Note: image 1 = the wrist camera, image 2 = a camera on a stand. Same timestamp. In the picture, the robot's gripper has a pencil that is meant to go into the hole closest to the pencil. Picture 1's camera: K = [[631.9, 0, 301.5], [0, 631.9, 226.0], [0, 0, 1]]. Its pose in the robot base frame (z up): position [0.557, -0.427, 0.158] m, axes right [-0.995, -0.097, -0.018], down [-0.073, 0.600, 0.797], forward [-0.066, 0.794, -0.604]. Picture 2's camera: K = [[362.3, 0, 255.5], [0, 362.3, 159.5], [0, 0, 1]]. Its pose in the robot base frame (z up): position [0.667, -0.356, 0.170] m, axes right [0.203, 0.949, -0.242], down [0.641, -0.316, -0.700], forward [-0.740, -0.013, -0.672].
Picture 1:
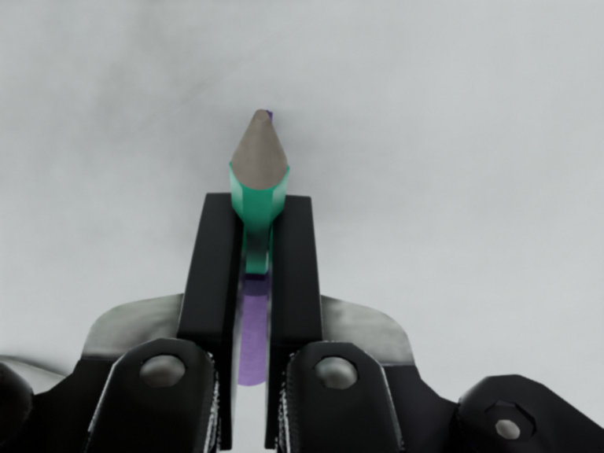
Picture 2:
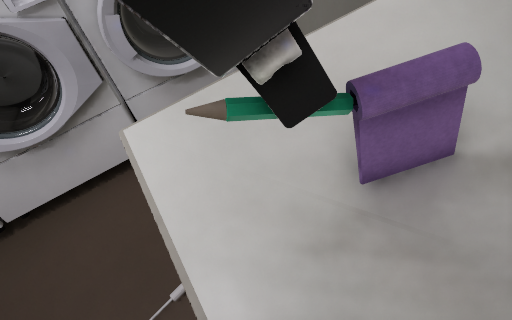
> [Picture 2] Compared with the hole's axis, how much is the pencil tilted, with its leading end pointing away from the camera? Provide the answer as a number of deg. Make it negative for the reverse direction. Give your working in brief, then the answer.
If it were straight, the pencil would be seen about 74° from end-on
It's seen about 63° from end-on
Its back end leans 74 - 63 = 11° towards the camera, so its leading end points away from the camera
=> 11
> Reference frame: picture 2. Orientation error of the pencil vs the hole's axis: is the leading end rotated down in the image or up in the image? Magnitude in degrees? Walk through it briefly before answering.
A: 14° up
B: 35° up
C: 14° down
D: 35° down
Leading end at x=349, y=103
50 mm back along its center line: x=219, y=110
If it were straight, that would be at x=225, y=144
The difference has a component of 33.5 px up in the image
At about 2.71 px/mm, that's 33.5 / 2.71 = 12.4 mm
Its back end leans asin(12.4 / 50) = 14° that way, so its leading end points down in the image
=> C
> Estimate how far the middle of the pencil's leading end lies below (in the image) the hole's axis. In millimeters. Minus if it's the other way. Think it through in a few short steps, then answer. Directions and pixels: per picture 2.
Leading end at x=349, y=103, hole at x=353, y=101
Gap along the axis ≈ 1.8 mm
Pushed straight in, it lands at x=353, y=102
Its miss has a component of 0.9 px down in the image
Scale that way ≈ 2.62 px/mm
Offset = 0.9 / 2.62 = 0.3 mm
=> 0.3
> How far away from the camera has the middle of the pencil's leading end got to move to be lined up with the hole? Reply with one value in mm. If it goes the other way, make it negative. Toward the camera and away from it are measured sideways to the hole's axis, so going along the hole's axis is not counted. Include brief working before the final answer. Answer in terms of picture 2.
Picture 2: leading end at x=349, y=103, hole at x=353, y=101
Picture 1: leading end at x=255, y=257, hole at x=255, y=264
Let g be the gap along the axis, d the offset away from picture 2's camera, and s the offset downward in picture 2
s ≈ 0.4 mm
In picture 2 it looks 1.8 mm out along the axis: 0.96 g + 0.28 d = 1.8
In picture 1 it looks 0.1 mm across the axis (right is positive): 0.79 d - 0.62 s = 0.1
Solving: g = 1.7 mm, d = 0.4 mm
=> -0.4
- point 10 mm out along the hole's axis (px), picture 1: x=256, y=236
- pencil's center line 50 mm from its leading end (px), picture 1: x=259, y=158
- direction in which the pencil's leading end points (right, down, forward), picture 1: [-0.08, 0.31, 0.95]
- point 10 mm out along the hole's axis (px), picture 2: x=328, y=109
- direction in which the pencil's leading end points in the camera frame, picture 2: [0.98, -0.08, 0.21]
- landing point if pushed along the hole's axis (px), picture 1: x=255, y=262
